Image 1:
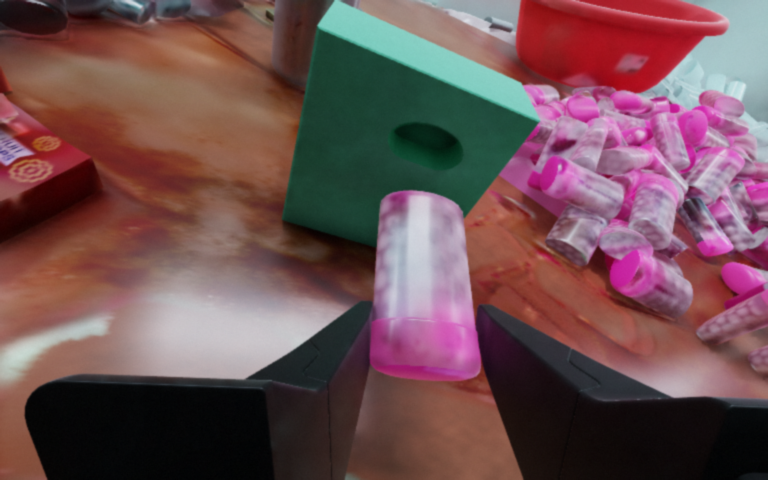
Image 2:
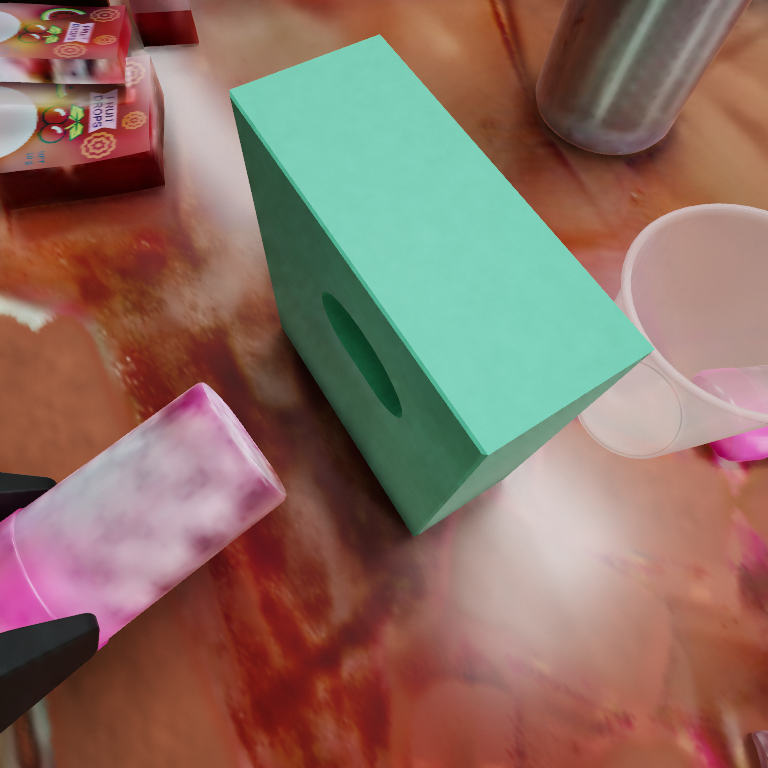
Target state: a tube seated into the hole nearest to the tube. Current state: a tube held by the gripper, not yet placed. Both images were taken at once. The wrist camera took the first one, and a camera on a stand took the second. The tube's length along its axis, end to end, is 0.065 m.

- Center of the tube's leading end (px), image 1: (423, 206)
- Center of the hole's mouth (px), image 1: (427, 146)
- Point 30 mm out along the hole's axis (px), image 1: (428, 187)
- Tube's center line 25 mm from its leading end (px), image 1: (424, 261)
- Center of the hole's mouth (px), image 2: (360, 351)
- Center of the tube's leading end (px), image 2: (243, 436)
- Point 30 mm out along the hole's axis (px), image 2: (244, 413)
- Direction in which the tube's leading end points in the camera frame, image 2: [0.79, -0.61, 0.11]
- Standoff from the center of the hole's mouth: 0.0327 m
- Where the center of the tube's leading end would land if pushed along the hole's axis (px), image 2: (362, 370)
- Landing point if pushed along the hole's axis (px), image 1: (422, 160)

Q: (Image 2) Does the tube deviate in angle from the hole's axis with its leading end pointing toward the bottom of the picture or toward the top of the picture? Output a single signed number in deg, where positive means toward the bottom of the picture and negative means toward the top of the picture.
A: -9

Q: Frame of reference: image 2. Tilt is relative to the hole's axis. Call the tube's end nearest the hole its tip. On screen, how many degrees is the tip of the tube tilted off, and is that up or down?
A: 9°, up

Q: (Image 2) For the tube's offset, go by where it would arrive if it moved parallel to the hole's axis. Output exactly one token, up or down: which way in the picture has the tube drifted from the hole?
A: down

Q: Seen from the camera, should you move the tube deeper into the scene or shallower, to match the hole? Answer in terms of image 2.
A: Shallower

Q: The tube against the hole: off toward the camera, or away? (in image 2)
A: away

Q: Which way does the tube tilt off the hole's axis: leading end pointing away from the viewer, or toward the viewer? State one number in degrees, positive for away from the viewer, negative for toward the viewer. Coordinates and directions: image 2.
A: -8

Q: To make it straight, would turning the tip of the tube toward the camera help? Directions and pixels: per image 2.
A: No

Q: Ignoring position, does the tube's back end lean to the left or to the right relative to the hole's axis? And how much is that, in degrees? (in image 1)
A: 0°
